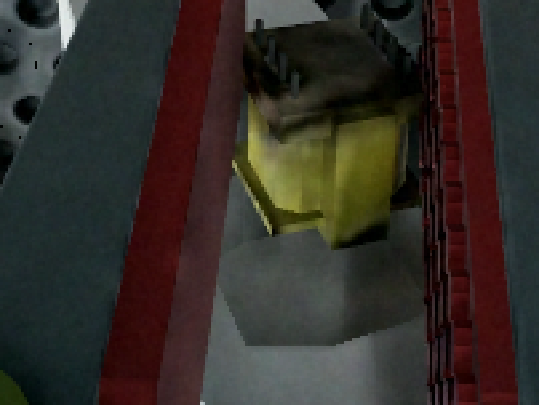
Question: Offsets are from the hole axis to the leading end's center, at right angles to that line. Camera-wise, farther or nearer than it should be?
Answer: Farther
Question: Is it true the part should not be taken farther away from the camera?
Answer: Yes
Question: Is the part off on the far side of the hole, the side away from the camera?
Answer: Yes
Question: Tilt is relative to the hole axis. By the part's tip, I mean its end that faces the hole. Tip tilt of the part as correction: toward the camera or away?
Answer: As correction, the tip should be tilted 8.0° away from the camera.
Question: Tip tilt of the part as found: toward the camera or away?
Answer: As found, the tip is tilted 8.0° toward the camera.
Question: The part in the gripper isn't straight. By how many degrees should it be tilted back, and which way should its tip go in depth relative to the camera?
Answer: 8.0°, tip away from the camera
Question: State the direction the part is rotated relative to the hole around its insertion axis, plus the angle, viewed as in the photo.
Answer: clockwise, 1.7°
